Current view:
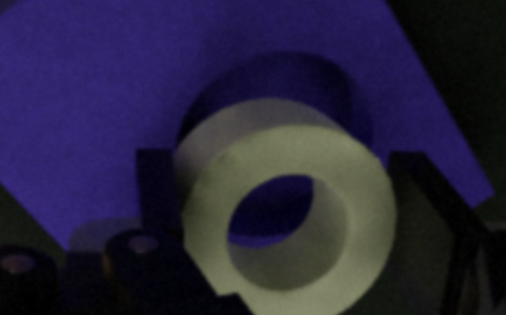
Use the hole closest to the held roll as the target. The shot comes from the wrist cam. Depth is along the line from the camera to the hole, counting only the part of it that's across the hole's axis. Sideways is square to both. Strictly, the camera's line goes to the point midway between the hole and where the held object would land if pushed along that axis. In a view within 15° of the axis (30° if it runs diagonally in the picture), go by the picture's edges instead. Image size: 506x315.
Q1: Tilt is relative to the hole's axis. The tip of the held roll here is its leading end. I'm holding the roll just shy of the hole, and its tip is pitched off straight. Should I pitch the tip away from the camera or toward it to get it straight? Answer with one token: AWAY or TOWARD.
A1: TOWARD
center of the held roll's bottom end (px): (259, 197)
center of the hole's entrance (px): (275, 149)
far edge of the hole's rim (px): (320, 218)
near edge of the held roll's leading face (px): (204, 117)
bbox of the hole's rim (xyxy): [175, 50, 373, 237]
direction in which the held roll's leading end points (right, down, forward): [-0.13, -0.36, 0.92]
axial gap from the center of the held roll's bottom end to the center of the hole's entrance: 13.8 mm
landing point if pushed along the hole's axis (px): (242, 168)
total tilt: 6.8°
